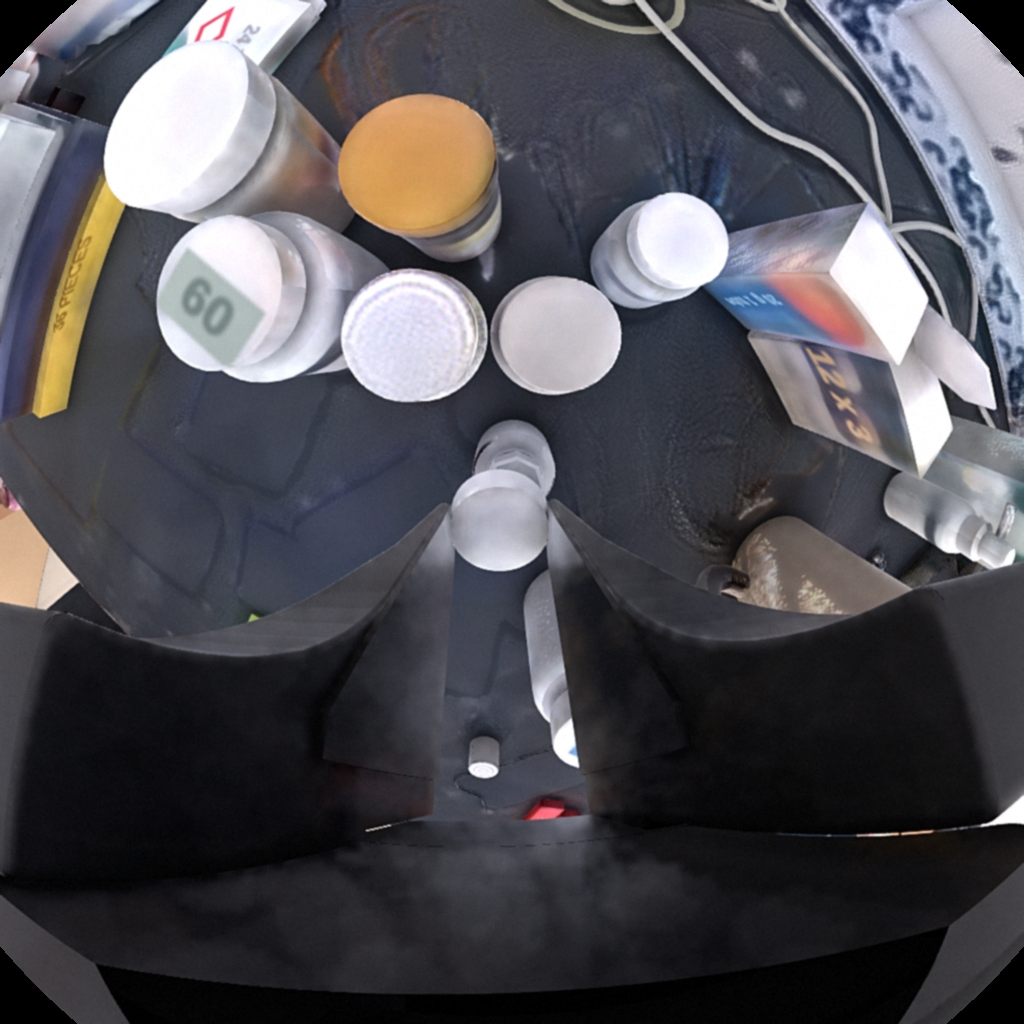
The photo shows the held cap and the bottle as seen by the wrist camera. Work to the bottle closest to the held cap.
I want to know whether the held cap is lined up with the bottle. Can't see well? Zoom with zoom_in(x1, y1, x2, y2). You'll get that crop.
zoom_in(400, 400, 610, 610)
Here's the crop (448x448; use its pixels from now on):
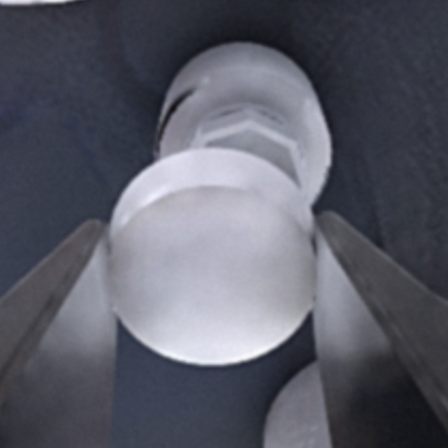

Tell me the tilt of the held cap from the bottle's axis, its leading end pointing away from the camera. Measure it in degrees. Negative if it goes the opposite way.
-8.0

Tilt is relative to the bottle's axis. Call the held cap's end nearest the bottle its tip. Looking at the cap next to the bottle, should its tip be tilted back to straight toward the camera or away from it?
Its tip should be tilted back away from the camera.

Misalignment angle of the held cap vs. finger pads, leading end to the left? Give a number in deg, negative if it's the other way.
-0.4

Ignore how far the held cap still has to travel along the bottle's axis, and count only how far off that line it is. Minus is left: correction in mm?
5.1 mm

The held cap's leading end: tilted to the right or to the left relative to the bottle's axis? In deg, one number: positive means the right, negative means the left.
0.0

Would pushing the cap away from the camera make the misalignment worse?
No
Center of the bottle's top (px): [245, 183]
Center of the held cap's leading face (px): [212, 236]
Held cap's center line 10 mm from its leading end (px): [213, 277]
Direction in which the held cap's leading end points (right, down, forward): [-0.03, -0.51, 0.86]
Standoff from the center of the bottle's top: 34.4 mm
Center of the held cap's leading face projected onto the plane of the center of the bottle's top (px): [212, 155]
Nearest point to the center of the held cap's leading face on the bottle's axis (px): [252, 269]
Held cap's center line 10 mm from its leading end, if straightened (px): [212, 267]
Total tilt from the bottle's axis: 8.0 deg
